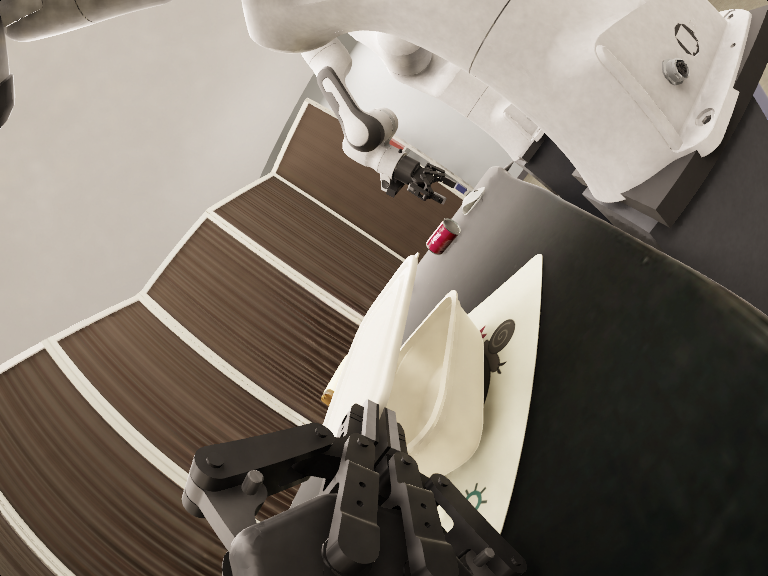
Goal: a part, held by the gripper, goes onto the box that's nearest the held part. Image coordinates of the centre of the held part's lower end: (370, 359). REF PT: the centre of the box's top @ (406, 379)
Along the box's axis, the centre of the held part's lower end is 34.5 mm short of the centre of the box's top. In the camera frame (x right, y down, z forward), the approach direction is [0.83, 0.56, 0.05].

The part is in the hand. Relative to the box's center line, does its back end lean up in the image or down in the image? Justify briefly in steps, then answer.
Leading end at (370, 359)
10 mm back along its center line: (359, 353)
If it were straight, that would be at (359, 352)
The difference has a component of 1.4 px down in the image
At about 1.24 px/mm, that's 1.4 / 1.24 = 1.1 mm
Its back end leans asin(1.1 / 10) = 6° that way, so its leading end points up in the image
=> down
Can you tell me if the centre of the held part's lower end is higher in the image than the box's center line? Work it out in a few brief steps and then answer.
Leading end at (370, 359), box at (406, 379)
Gap along the axis ≈ 34.5 mm
Pushed straight on, it lands at (404, 381)
Its miss has a component of 2.6 px down in the image
Scale that way ≈ 1.21 px/mm
Offset = 2.6 / 1.21 = 2.1 mm
=> no
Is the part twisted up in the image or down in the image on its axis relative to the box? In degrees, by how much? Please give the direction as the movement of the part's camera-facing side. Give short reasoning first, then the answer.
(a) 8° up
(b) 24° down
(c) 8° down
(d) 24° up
Across its leading end, its midline runs from (338, 465) to (391, 289)
Matched to the box, that would run from (346, 459) to (384, 297)
So it's rolled about 8° down in the image
=> c
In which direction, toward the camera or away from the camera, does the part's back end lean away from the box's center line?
toward
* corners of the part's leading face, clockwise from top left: (424, 244), (383, 437), (310, 480), (364, 324)
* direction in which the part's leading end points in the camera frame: [0.86, 0.48, 0.15]
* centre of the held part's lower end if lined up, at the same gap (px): (371, 356)
